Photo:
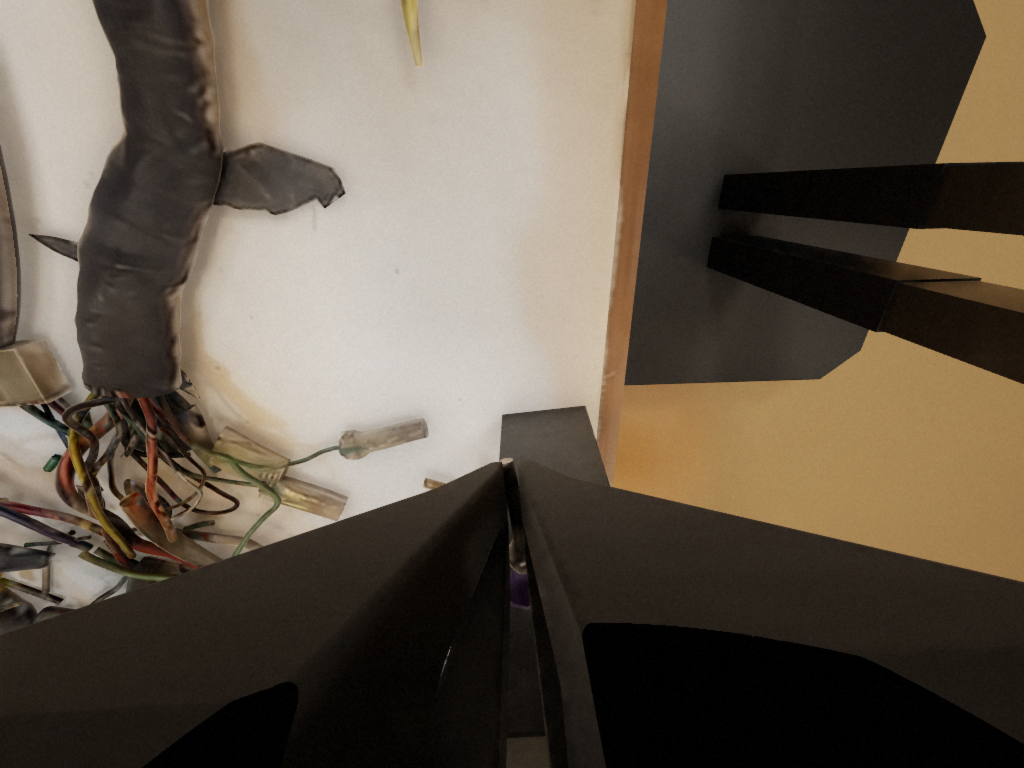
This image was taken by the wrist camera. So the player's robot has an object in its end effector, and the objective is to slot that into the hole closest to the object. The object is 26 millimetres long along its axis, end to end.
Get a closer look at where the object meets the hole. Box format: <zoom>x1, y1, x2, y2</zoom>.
<zoom>350, 410, 630, 690</zoom>
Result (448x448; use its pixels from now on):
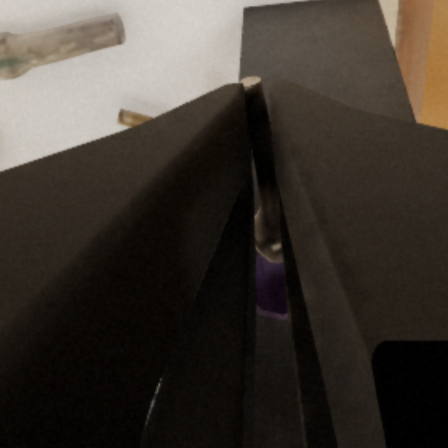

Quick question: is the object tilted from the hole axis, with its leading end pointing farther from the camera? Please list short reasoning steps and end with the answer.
If it were straight, the object would be seen about 39° from end-on
It's seen about 53° from end-on
Its back end leans 53 - 39 = 14° farther from the camera, so its leading end points closer to the camera
Answer: No

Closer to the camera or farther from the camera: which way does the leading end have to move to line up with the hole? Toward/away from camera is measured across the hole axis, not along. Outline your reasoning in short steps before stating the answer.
Leading end at [278, 253], hole at [282, 281]
Gap along the axis ≈ 8.5 mm
Pushed straight in, it lands at [285, 293]
Its miss has a component of 12.2 px closer to the camera
Scale that way ≈ 6.08 px/mm
Offset = 12.2 / 6.08 = 2.0 mm
Answer: Farther

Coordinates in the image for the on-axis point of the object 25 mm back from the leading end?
[248, 91]

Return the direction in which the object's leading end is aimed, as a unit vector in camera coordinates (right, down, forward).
[0.17, 0.96, 0.20]
